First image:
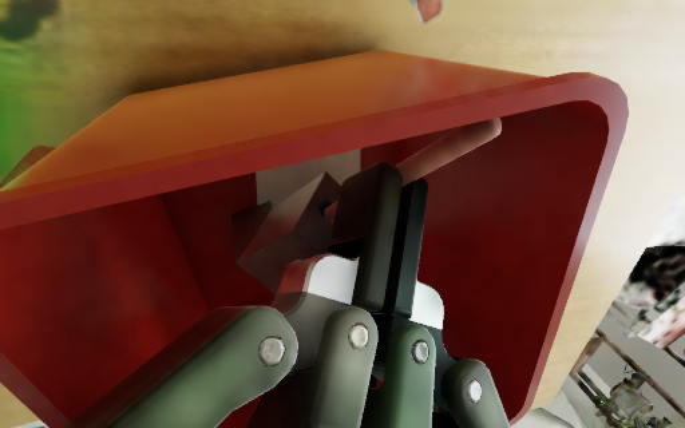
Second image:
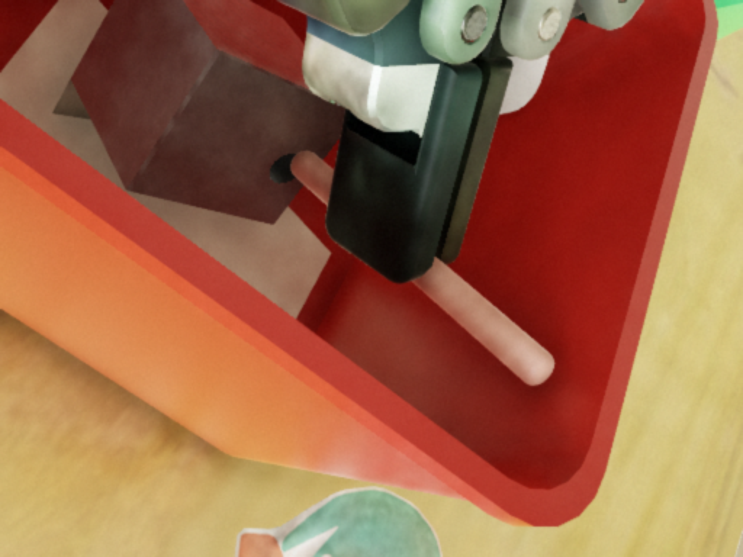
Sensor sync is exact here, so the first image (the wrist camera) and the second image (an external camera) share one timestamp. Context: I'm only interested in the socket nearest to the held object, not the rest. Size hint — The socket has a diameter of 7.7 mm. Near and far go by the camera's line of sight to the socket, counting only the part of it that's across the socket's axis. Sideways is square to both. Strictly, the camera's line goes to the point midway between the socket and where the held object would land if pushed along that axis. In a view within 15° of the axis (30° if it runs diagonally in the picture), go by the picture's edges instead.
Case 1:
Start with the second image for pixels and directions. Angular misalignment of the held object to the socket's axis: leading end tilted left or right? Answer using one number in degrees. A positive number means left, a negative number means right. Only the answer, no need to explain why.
+11
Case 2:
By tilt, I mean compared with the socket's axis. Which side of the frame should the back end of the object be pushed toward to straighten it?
Left
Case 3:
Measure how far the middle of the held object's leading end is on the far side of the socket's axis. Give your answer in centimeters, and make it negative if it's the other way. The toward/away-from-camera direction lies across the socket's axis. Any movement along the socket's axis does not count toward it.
-0.27
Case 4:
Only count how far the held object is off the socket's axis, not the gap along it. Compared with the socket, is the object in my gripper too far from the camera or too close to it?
It's too close to the camera.
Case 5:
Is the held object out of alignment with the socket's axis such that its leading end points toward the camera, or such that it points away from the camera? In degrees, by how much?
0°
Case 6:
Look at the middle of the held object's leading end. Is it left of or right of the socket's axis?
Right
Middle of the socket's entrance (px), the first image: (326, 209)
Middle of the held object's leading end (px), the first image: (329, 216)
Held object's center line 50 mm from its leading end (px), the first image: (440, 152)
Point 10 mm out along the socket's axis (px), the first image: (346, 197)
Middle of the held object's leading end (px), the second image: (298, 160)
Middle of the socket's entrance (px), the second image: (286, 168)
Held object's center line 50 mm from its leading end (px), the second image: (475, 314)
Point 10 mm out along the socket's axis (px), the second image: (308, 201)
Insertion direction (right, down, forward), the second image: [-0.49, -0.71, 0.51]
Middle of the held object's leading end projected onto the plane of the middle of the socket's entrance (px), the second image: (294, 153)
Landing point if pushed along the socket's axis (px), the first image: (325, 218)
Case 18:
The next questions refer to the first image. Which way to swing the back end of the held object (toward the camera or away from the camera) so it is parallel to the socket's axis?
Away
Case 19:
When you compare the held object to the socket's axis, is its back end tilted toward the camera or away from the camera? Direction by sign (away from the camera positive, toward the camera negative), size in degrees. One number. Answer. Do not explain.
-11
